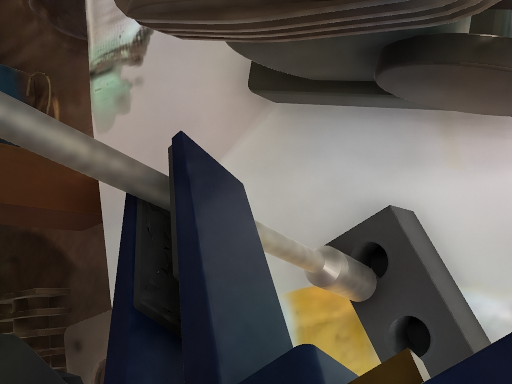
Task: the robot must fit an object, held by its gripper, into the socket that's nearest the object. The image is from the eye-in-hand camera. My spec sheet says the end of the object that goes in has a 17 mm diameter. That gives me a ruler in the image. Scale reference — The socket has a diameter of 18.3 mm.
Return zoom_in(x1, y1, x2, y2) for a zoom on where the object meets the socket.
zoom_in(270, 210, 420, 360)
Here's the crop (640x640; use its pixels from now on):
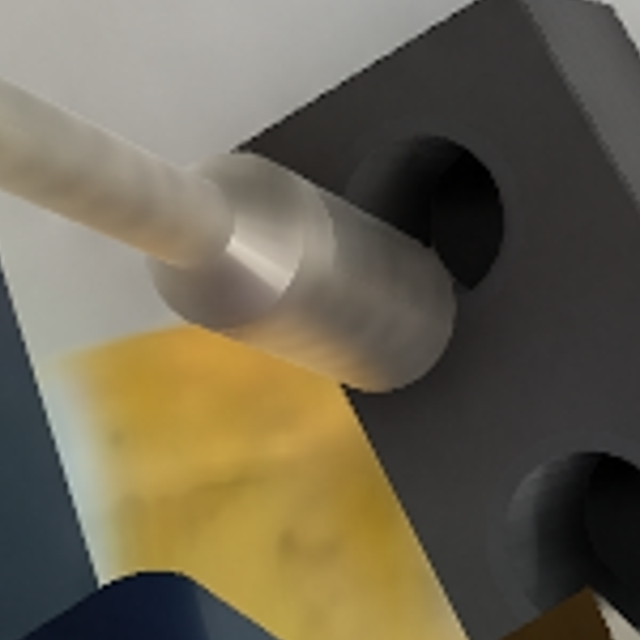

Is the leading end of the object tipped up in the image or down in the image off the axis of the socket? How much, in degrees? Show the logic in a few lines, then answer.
Leading end at (380, 311)
50 mm back along its center line: (148, 209)
If it were straight, that would be at (159, 330)
The difference has a component of 121.6 px up in the image
At about 11.62 px/mm, that's 121.6 / 11.62 = 10.5 mm
Its back end leans asin(10.5 / 50) = 12° that way, so its leading end points down in the image
So: Down, 12°

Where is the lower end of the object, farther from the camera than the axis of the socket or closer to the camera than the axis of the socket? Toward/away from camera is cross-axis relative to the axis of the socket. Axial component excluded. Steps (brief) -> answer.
Leading end at (380, 311), socket at (420, 220)
Gap along the axis ≈ 5.3 mm
Pushed straight in, it lands at (399, 310)
Its miss has a component of 27.9 px farther from the camera
Scale that way ≈ 8.91 px/mm
Offset = 27.9 / 8.91 = 3.1 mm
So: Farther

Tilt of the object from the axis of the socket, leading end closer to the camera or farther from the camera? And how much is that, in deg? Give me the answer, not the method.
Closer, 1°
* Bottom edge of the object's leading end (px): (379, 392)
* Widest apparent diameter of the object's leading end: 161 px
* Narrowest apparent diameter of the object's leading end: 148 px
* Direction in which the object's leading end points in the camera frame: [0.56, 0.31, 0.77]
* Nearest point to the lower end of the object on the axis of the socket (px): (402, 220)
